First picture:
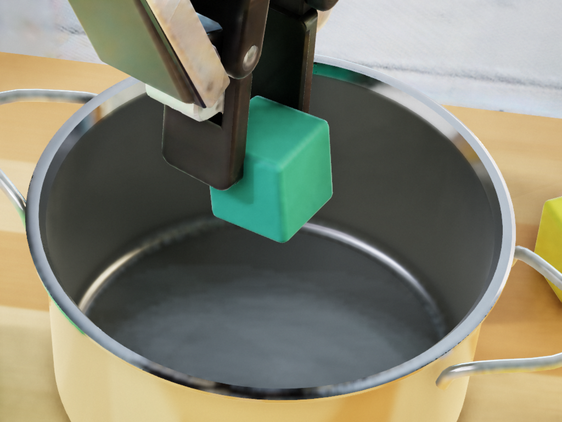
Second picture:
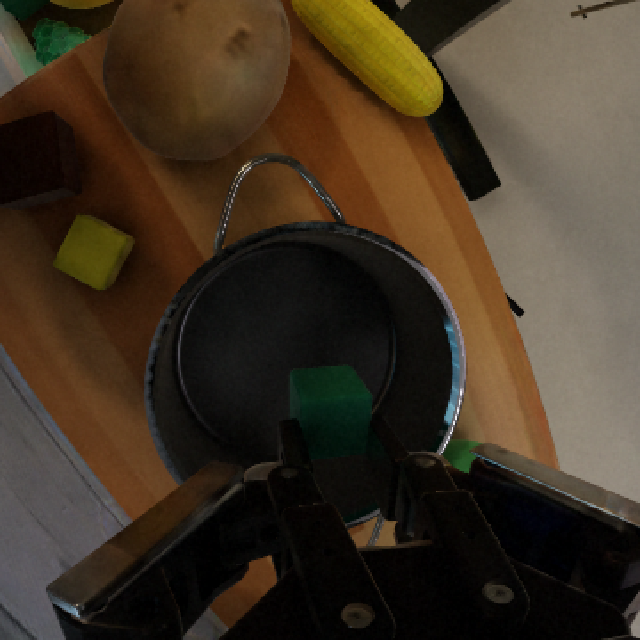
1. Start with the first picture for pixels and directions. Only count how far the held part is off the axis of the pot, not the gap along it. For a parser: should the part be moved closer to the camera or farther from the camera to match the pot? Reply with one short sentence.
It should be moved farther from the camera.
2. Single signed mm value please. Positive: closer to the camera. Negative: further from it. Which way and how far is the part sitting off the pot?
1.1
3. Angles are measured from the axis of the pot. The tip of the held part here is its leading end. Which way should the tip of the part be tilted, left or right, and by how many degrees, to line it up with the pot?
Left, 7 degrees
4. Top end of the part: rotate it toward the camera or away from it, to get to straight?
Toward
